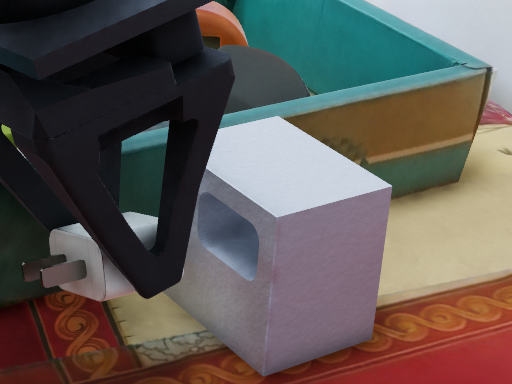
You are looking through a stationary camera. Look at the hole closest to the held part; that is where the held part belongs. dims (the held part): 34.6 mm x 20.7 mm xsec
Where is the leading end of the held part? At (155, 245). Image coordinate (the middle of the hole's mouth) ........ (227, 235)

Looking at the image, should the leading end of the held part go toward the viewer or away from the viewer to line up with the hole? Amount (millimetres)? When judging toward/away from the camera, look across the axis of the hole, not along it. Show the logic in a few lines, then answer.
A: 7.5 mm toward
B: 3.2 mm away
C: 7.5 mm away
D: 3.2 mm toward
Leading end at (155, 245), hole at (227, 235)
Gap along the axis ≈ 23.4 mm
Pushed straight in, it lands at (213, 229)
Its miss has a component of 11.6 px away from the viewer
Scale that way ≈ 1.55 px/mm
Offset = 11.6 / 1.55 = 7.5 mm
Answer: A

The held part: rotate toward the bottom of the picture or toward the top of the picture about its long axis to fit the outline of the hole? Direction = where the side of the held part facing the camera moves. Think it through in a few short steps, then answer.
Across its leading end, its midline runs from (152, 214) to (159, 275)
Matched to the hole, that would run from (157, 217) to (153, 272)
So it's rolled about 18° toward the top of the picture
Answer: down

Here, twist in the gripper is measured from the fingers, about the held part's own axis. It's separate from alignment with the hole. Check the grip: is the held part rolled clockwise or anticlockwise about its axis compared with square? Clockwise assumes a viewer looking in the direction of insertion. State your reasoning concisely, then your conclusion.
Across its leading end, its midline runs from (152, 214) to (159, 275)
Square in the fingers, that would run from (155, 215) to (156, 274)
So it's rolled about 9° anticlockwise
Answer: anticlockwise

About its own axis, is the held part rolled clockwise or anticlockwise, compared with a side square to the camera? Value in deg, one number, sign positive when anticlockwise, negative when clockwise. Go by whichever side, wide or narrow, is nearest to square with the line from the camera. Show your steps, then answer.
Across its leading end, its midline runs from (152, 214) to (159, 275)
Square to the camera, that would run from (148, 214) to (163, 275)
So it's rolled about 15° clockwise
Answer: -15

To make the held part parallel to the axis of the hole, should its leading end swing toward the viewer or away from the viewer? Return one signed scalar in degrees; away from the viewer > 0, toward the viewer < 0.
-1

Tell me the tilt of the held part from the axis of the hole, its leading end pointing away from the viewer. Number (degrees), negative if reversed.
1

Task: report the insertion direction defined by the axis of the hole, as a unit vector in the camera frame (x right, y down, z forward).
[0.81, -0.21, 0.55]

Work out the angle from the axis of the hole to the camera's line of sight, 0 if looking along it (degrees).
58

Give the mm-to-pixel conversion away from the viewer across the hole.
1.6

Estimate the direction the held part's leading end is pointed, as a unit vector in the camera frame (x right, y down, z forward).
[0.80, -0.19, 0.57]
